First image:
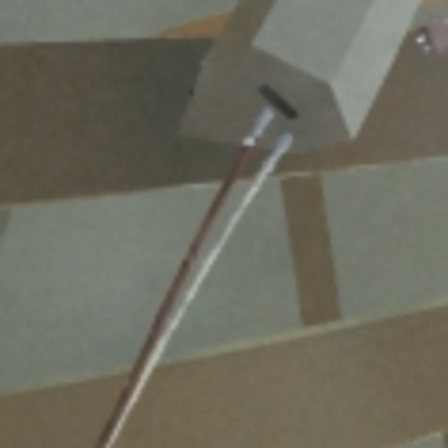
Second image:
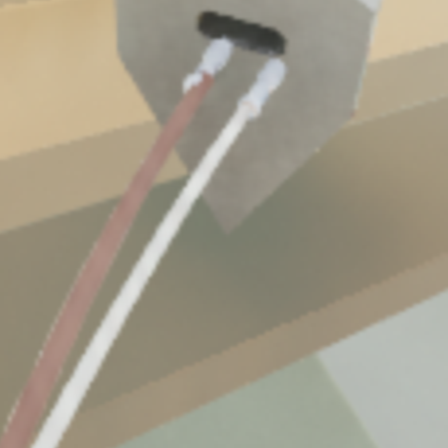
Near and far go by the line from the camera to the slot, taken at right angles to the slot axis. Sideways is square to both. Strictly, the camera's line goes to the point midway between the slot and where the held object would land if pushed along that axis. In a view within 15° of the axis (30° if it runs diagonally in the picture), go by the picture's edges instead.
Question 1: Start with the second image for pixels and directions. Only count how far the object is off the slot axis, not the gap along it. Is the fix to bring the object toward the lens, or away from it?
Away from the lens, 0.9 mm.

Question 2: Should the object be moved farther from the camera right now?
Yes

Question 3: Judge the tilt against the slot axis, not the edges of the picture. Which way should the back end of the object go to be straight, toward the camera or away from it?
Away from the camera, by 5.5°.

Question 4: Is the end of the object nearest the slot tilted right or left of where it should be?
right

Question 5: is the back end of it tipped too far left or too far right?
left

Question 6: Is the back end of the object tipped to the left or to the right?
left

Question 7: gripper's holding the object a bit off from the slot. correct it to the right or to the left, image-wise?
to the left

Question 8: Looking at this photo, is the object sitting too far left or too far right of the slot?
It's sitting too far right.
